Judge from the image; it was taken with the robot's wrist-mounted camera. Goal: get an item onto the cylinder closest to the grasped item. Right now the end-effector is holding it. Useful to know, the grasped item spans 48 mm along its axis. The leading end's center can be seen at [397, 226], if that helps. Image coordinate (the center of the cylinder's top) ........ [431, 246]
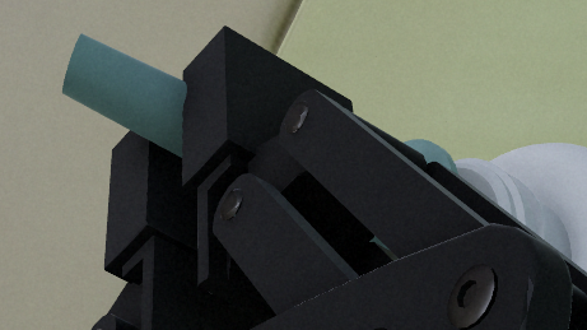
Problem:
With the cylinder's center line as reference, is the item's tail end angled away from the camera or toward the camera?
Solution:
Away

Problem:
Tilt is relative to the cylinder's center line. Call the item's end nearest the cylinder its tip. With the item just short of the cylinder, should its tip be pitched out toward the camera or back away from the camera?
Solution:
Back away from the camera

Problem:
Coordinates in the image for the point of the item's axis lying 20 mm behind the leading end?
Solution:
[266, 160]

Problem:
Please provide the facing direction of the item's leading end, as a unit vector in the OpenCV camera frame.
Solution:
[0.78, 0.45, 0.43]

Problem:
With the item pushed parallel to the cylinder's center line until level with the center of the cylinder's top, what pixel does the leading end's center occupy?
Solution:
[430, 246]

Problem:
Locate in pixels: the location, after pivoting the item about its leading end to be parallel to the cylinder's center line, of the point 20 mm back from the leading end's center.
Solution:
[277, 153]
